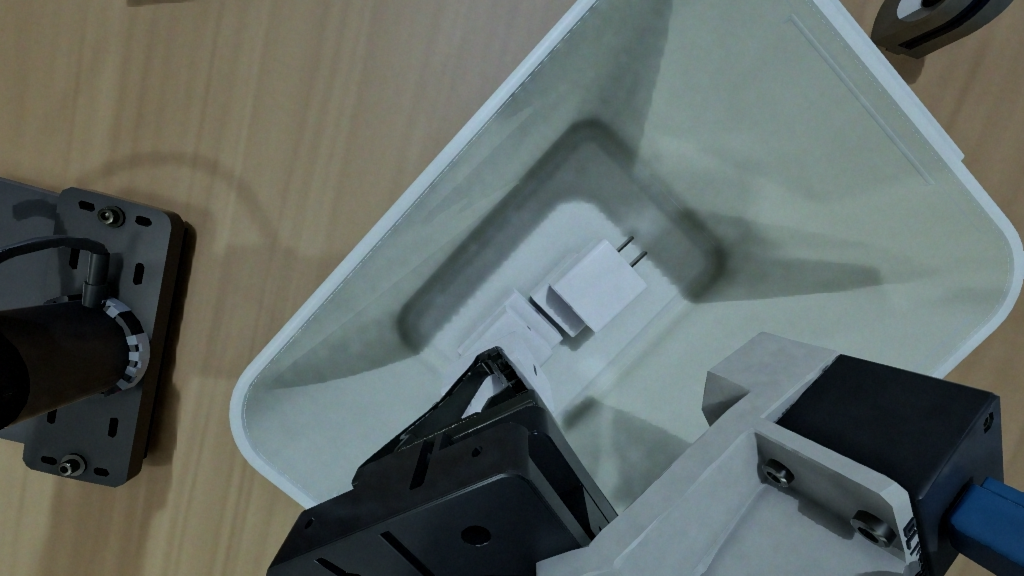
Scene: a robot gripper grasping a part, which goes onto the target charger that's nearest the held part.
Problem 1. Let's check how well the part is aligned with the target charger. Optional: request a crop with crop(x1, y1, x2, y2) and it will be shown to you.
crop(400, 250, 590, 440)
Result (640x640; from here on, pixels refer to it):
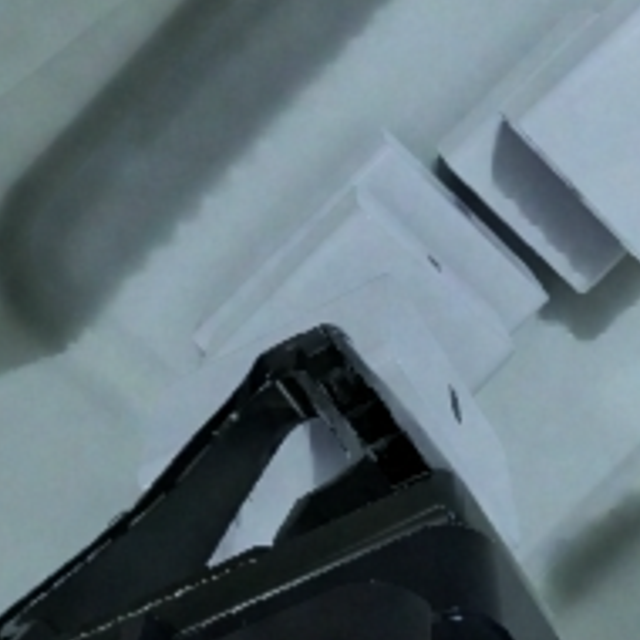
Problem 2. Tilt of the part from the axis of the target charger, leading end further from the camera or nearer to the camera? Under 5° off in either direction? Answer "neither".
nearer
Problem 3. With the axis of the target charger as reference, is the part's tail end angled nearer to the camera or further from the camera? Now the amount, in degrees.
further, 14°
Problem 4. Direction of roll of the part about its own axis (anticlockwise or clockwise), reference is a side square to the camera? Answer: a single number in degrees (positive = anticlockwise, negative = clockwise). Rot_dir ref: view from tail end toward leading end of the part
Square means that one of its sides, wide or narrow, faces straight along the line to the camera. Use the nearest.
32
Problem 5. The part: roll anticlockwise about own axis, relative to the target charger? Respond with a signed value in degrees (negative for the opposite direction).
-16
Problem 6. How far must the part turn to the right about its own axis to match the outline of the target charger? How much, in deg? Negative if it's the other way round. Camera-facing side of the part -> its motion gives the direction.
-16
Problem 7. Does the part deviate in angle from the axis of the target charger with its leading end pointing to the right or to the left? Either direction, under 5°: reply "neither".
neither
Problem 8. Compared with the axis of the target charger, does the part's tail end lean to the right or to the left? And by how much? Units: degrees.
left, 2°
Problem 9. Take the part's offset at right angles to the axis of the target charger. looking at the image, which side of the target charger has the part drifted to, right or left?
left
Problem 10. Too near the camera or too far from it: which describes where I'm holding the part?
Too far from it.
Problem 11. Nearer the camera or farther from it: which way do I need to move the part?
Nearer the camera.
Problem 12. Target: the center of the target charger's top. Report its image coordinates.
(358, 365)
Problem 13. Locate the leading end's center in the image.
(335, 414)
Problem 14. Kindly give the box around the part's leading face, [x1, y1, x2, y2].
[161, 266, 503, 549]
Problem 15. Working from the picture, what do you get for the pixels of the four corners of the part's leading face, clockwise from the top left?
(161, 384), (390, 266), (503, 444), (284, 549)
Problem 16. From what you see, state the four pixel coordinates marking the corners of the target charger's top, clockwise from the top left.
(362, 207), (517, 351), (353, 518), (197, 380)
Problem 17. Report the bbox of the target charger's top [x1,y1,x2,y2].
[197, 207, 517, 518]
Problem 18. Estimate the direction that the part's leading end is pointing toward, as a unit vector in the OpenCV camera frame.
[-0.02, -0.35, 0.94]
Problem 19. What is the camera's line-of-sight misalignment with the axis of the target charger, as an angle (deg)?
18°
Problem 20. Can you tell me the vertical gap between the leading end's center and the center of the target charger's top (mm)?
19.9 mm
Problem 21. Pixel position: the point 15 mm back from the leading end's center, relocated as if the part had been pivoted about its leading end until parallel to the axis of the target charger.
(335, 450)
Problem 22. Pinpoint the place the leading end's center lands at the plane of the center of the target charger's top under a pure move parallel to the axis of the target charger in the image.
(334, 374)
